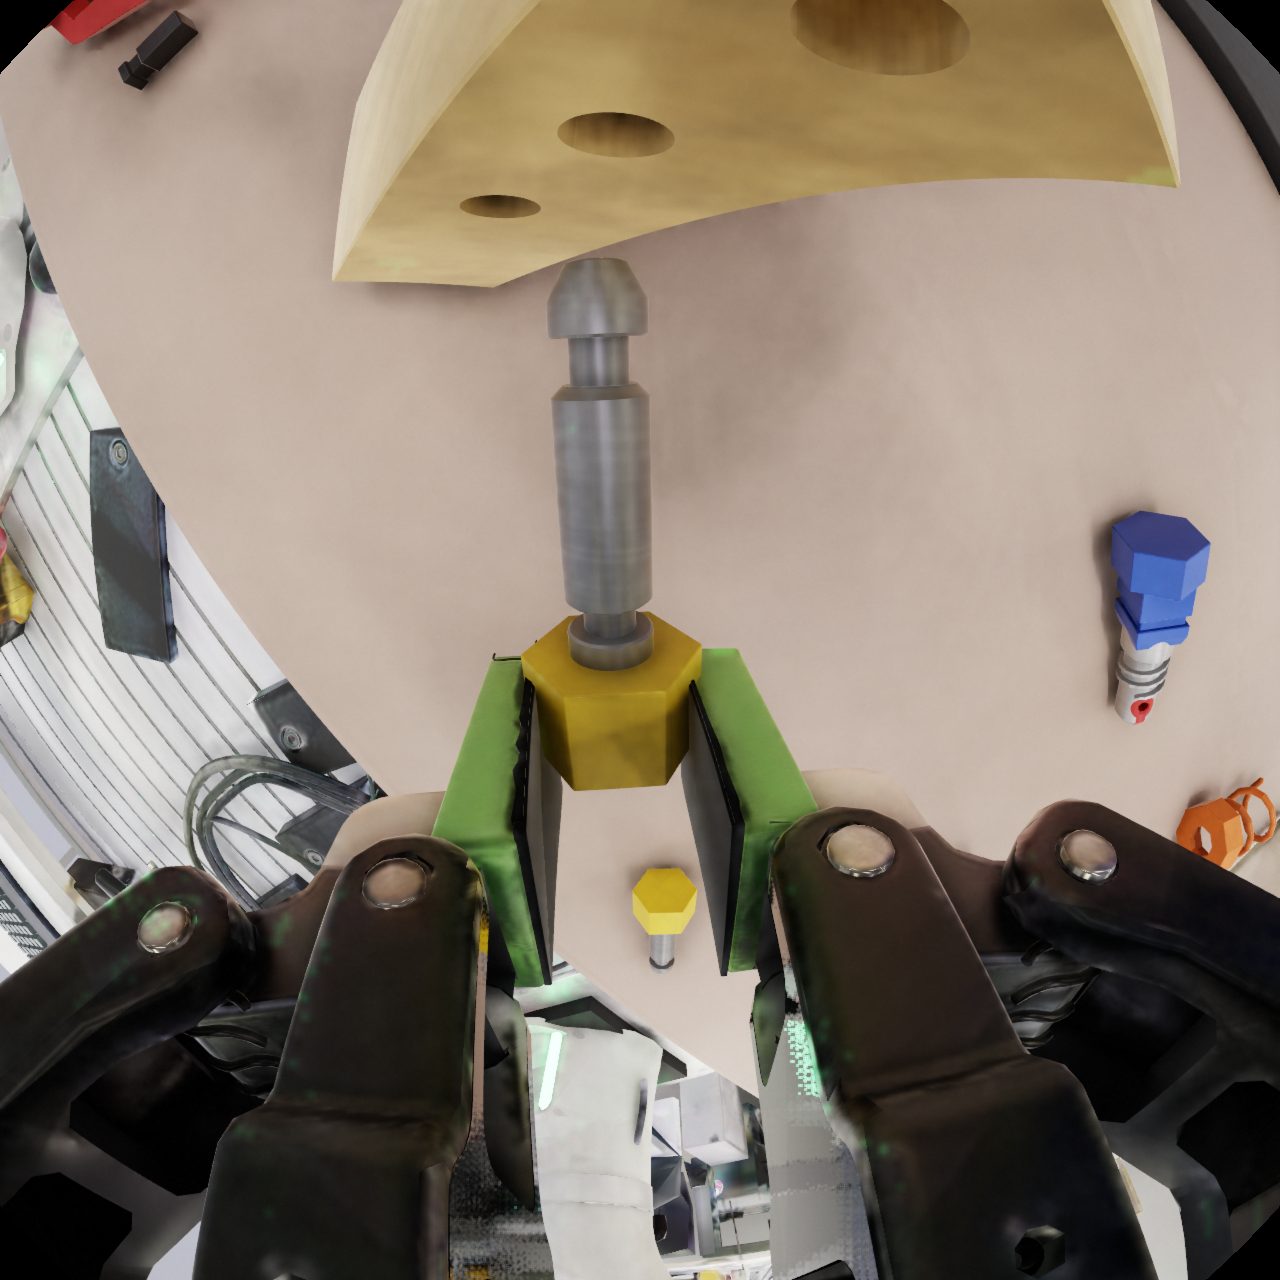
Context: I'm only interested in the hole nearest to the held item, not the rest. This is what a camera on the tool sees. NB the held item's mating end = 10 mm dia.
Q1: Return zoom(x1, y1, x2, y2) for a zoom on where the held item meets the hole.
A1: zoom(190, 10, 920, 740)
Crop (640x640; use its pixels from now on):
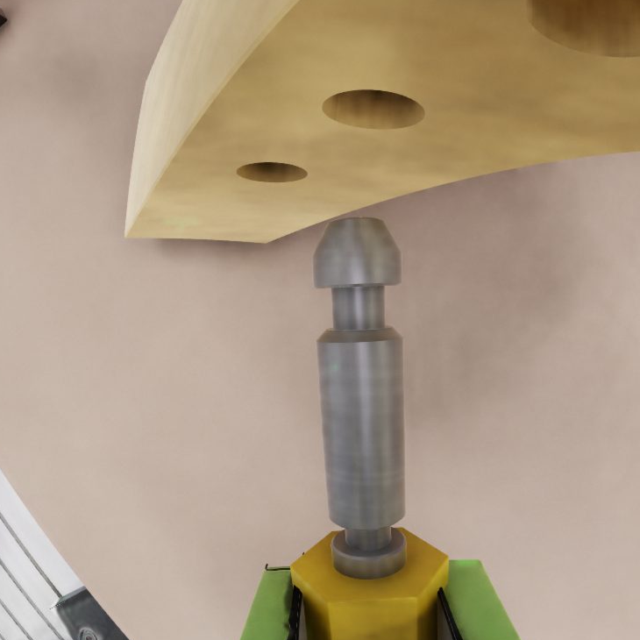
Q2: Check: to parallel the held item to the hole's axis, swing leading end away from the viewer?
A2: yes
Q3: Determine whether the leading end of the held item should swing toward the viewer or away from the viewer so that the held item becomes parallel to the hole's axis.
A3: away
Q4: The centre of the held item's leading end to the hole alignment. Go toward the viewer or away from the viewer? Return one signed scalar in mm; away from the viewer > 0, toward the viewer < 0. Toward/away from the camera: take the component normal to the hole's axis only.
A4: -2.8
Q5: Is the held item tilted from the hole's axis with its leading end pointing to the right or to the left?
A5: left
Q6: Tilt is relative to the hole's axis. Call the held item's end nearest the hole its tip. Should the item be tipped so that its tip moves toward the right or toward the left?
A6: Its tip should move toward the right.
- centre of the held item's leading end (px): (355, 220)
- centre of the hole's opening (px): (373, 111)
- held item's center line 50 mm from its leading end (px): (371, 602)
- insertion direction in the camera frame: [0.08, -0.91, -0.40]
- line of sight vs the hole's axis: 65°
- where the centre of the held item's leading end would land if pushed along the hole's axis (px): (366, 120)
